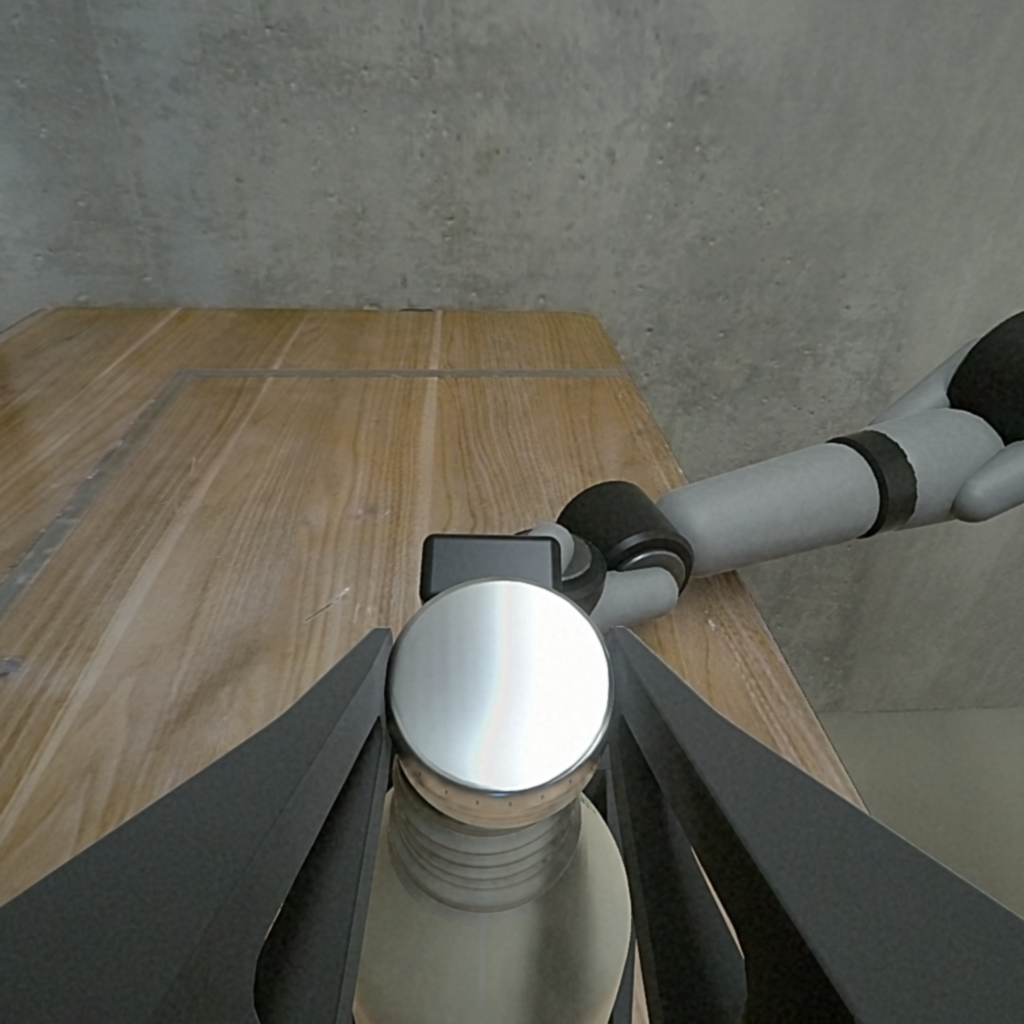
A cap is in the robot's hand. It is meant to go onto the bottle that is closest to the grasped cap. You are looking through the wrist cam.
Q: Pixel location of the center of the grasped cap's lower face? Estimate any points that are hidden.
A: [500, 712]

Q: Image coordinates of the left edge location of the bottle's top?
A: [396, 741]

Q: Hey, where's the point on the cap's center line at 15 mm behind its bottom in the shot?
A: [500, 679]

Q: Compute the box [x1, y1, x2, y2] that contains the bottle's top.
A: [395, 674, 576, 828]

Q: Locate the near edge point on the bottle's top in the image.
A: [484, 829]

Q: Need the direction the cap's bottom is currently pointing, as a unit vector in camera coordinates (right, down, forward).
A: [-0.02, 0.60, 0.80]

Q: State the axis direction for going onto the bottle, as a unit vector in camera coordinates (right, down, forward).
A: [-0.03, 0.83, 0.56]

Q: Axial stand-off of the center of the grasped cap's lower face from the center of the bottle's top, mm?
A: 7.4 mm

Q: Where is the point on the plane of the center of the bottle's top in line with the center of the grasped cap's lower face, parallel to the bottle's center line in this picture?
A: [499, 738]

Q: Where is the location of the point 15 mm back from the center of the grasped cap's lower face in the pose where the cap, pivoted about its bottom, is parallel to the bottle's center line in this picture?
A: [502, 652]

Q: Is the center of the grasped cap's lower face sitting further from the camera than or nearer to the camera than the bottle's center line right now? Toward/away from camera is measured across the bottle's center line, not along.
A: further

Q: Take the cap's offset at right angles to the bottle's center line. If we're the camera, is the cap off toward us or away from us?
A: away from us

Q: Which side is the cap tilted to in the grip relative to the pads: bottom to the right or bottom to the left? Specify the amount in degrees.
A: 0.0°

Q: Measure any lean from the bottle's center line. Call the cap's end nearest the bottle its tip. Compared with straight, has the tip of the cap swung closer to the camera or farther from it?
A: farther

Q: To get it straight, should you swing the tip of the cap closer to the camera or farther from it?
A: closer
